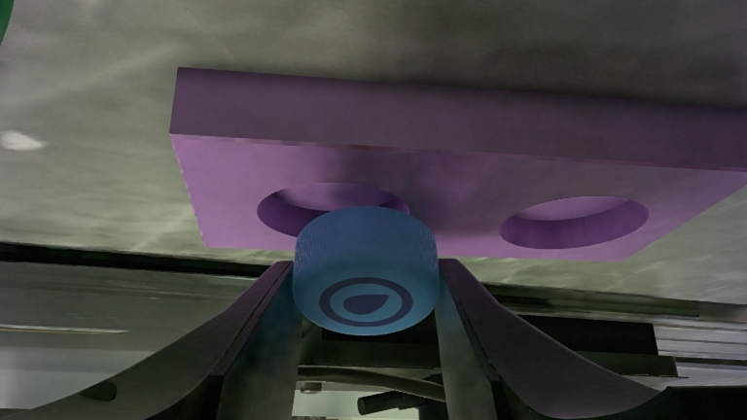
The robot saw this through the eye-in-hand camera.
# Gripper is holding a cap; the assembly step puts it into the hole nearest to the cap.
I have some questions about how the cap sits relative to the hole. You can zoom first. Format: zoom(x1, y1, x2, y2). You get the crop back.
zoom(170, 50, 540, 420)
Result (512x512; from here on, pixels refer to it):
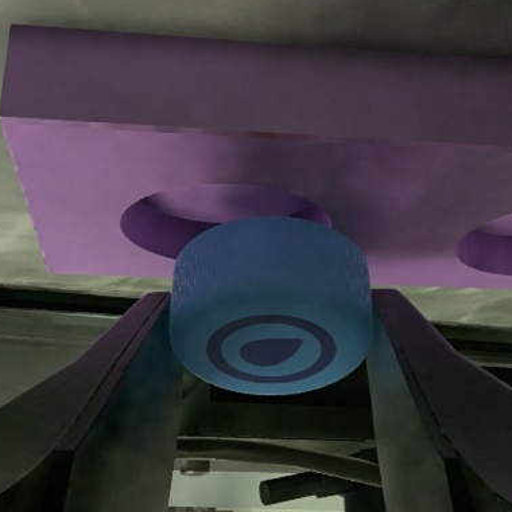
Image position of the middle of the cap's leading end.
[271, 279]
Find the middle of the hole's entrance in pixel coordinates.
[226, 228]
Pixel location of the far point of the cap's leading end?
[269, 332]
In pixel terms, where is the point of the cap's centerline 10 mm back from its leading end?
[271, 329]
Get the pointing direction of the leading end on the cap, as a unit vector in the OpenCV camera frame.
[-0.01, -0.76, 0.64]
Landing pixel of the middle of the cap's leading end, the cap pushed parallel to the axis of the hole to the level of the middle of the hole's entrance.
[271, 239]
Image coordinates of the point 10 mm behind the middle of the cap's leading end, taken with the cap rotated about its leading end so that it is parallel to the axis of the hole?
[271, 336]
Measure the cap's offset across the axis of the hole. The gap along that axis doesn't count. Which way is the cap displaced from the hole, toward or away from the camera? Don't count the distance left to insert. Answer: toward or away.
away
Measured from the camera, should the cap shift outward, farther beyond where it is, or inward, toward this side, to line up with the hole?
Inward
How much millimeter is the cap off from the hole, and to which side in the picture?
8 mm to the right
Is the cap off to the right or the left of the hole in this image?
The right
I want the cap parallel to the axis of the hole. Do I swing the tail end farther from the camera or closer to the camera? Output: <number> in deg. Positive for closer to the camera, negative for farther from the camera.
-17
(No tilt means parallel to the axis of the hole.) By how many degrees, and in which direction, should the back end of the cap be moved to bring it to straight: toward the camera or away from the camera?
17°, away from the camera
